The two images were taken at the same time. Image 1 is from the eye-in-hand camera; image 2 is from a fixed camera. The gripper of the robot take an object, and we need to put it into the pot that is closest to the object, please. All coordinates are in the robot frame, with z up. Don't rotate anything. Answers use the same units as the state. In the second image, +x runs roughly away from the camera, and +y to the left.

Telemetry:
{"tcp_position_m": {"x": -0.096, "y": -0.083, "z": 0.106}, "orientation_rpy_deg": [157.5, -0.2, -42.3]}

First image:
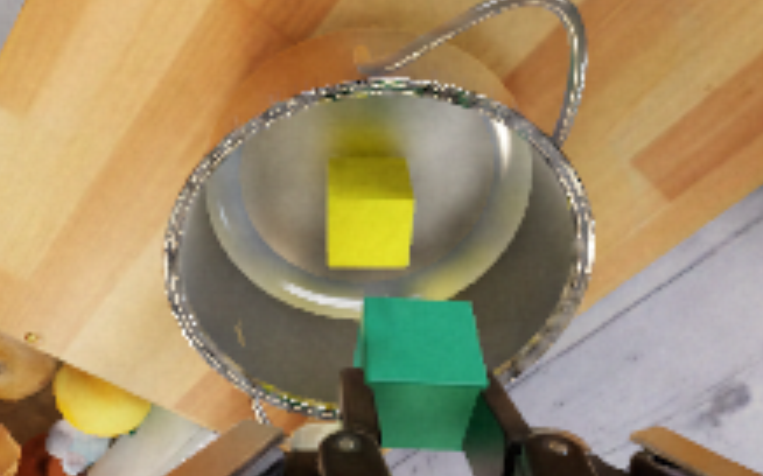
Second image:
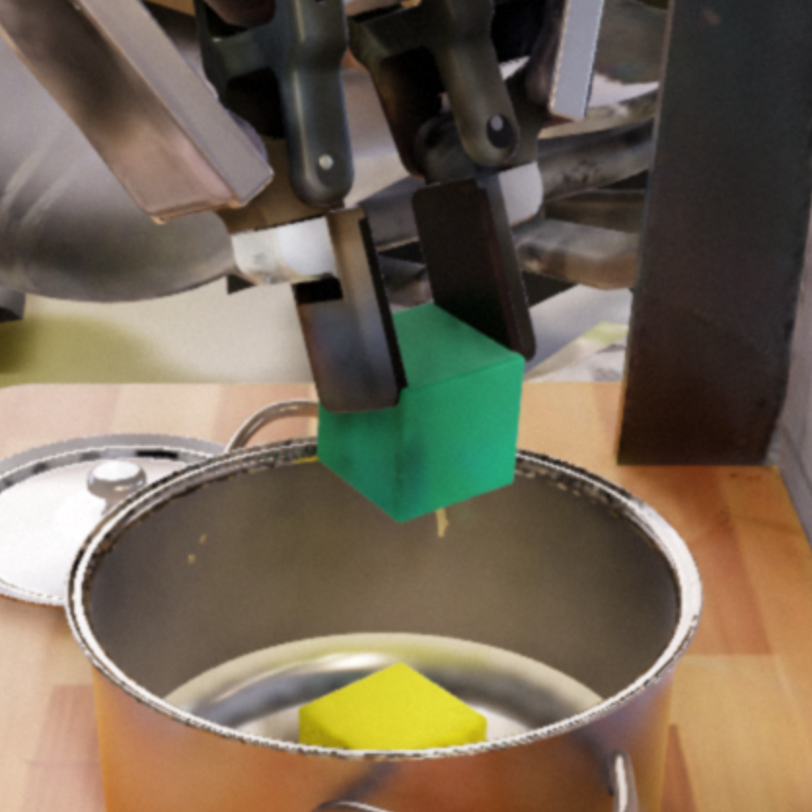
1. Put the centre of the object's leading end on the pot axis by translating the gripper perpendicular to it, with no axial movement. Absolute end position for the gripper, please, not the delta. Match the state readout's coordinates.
{"x": -0.102, "y": -0.078, "z": 0.106}

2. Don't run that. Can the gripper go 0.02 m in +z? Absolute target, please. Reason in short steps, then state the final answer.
Now at {"x": -0.096, "y": -0.083, "z": 0.106}
Move by {"x": 0.000, "y": 0.000, "z": 0.020}
x: -0.096 + 0.000 = -0.096
y: -0.083 + 0.000 = -0.083
z: 0.106 + 0.020 = 0.126
Final answer: {"x": -0.096, "y": -0.083, "z": 0.126}
